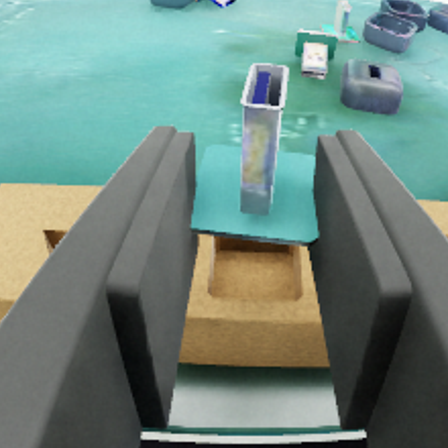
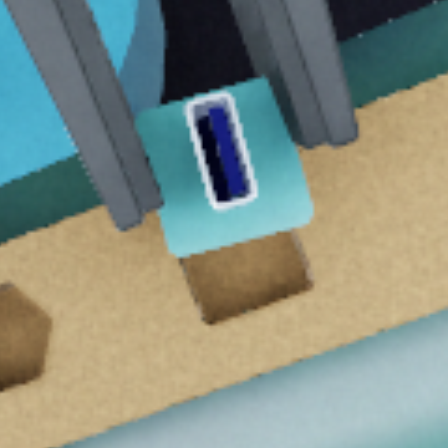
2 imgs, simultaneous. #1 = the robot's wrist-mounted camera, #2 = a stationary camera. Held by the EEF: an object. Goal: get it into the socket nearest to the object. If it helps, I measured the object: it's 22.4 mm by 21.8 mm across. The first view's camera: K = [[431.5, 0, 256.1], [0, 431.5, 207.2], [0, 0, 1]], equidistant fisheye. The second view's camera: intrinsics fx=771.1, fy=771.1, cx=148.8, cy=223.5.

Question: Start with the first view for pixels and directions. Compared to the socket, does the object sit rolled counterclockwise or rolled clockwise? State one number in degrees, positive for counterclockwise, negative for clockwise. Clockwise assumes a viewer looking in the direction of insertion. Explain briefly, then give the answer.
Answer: Across its lower end, its midline runs from (196, 191) to (316, 204)
Matched to the socket, that would run from (195, 195) to (316, 200)
So it's rolled about 6° clockwise
So: -6

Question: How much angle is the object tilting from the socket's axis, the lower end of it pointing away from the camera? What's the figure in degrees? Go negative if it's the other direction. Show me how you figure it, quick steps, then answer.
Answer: Lower end at (256, 197)
20 mm back along its center line: (263, 100)
If it were straight, that would be at (262, 105)
The difference has a component of 5.5 px farther from the camera
At about 3.84 px/mm, that's 5.5 / 3.84 = 1.4 mm
Its upper end leans asin(1.4 / 20) = 4° that way, so its lower end points closer to the camera
So: -4

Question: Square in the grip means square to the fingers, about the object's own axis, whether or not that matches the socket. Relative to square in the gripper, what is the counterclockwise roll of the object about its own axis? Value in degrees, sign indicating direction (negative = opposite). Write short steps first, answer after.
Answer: Across its lower end, its midline runs from (196, 191) to (316, 204)
Square in the fingers, that would run from (195, 195) to (316, 200)
So it's rolled about 6° clockwise
So: -6

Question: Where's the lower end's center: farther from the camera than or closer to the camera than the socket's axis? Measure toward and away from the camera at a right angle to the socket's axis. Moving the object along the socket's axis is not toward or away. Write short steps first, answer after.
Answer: Lower end at (256, 197), socket at (255, 258)
Gap along the axis ≈ 34.1 mm
Pushed straight in, it lands at (248, 293)
Its miss has a component of 35.2 px closer to the camera
Scale that way ≈ 3.41 px/mm
Offset = 35.2 / 3.41 = 10.3 mm
So: Closer
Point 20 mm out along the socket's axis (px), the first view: (260, 207)
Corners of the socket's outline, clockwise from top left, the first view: (213, 221), (298, 224), (303, 300), (206, 297)
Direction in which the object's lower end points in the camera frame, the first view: [-0.05, 0.71, 0.70]
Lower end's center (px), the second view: (223, 168)
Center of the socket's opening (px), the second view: (238, 249)
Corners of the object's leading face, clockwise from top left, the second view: (134, 116), (275, 77), (314, 222), (172, 259)
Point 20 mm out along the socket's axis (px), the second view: (238, 242)
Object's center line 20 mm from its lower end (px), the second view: (223, 153)
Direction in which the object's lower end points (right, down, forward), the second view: [0.09, 0.02, 1.00]
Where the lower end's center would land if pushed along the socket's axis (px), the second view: (227, 197)

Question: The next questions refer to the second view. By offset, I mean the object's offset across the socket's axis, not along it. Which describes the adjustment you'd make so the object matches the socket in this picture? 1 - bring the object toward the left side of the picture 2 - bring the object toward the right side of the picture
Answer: 2

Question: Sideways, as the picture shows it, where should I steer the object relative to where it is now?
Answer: Further right

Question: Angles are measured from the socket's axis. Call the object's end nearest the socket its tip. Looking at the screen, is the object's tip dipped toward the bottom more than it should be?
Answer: No

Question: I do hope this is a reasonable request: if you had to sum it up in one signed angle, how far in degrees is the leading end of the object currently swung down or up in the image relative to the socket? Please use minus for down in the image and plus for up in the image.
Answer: +4°
